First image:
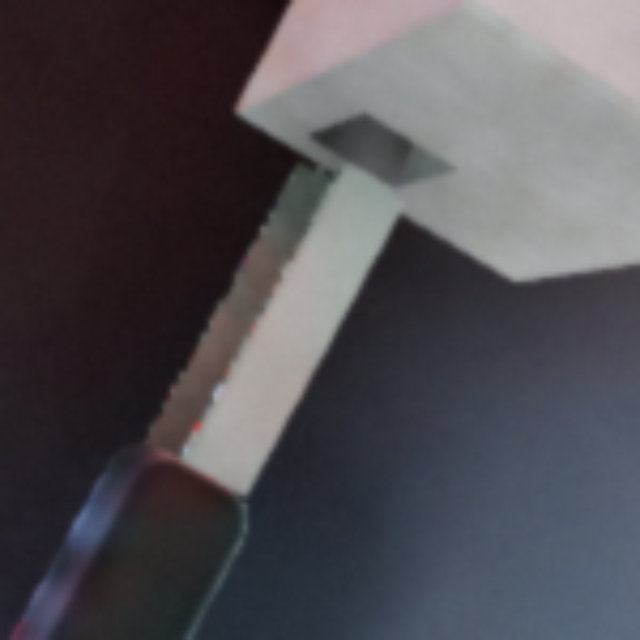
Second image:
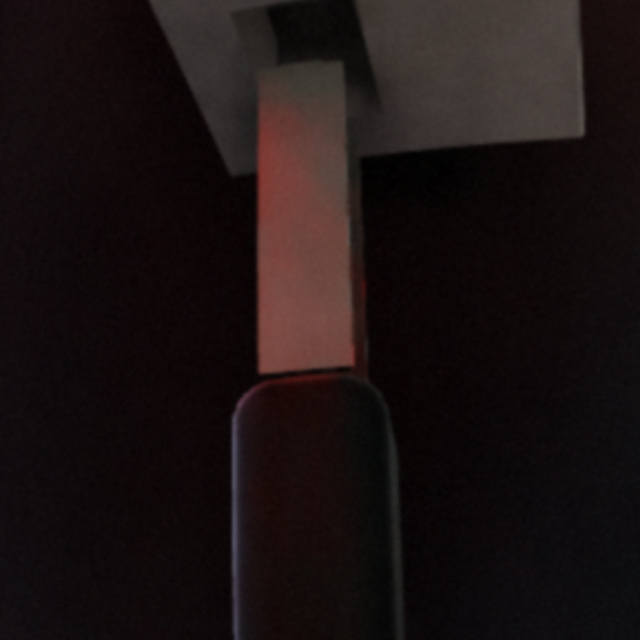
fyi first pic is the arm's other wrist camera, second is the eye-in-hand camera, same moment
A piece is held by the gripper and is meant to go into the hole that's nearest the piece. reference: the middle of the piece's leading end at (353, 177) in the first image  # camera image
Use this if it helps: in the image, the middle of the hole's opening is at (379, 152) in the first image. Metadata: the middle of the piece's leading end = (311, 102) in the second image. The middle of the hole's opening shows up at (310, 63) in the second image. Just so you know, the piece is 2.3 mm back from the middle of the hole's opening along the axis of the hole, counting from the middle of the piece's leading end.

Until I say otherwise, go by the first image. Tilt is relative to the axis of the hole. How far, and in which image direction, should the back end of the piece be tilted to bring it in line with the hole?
2° to the right
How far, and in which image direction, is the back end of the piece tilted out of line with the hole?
2° to the left
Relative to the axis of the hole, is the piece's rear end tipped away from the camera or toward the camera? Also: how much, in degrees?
6° away
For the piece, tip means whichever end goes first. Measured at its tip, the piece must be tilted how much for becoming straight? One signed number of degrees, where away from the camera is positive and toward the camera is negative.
+6°
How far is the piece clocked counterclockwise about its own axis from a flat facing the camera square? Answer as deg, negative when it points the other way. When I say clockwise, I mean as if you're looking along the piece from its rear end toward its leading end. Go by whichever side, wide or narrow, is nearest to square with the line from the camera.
-19
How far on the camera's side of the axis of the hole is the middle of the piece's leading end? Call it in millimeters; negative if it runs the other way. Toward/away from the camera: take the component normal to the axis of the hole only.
-2.0
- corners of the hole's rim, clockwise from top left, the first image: (305, 135), (364, 112), (458, 169), (393, 188)
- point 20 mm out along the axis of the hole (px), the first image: (269, 372)
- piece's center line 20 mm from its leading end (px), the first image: (233, 394)
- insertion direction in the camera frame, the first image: [0.45, -0.85, 0.29]
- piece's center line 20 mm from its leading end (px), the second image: (315, 319)
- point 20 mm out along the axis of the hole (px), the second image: (309, 257)
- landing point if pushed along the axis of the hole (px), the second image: (311, 83)
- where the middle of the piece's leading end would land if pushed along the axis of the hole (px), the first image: (365, 153)
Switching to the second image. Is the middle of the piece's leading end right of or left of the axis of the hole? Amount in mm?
0.1 mm right
